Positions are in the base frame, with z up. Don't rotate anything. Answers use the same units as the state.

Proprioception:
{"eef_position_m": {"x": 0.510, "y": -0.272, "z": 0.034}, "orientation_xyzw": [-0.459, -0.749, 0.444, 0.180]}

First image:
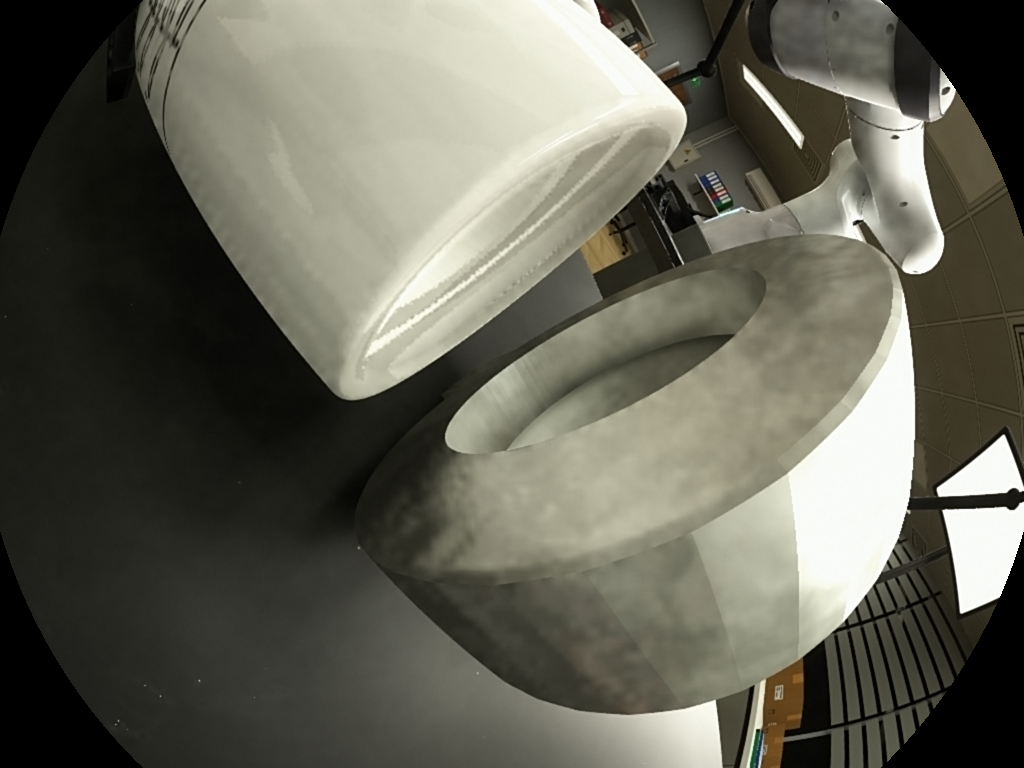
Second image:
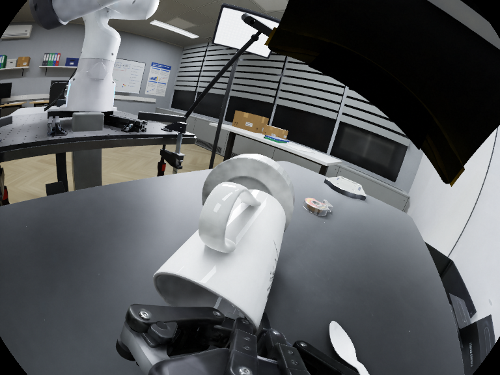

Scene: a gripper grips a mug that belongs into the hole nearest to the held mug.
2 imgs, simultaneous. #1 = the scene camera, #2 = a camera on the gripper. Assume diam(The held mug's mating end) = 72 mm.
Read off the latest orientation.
[-0.459, -0.749, 0.444, 0.180]
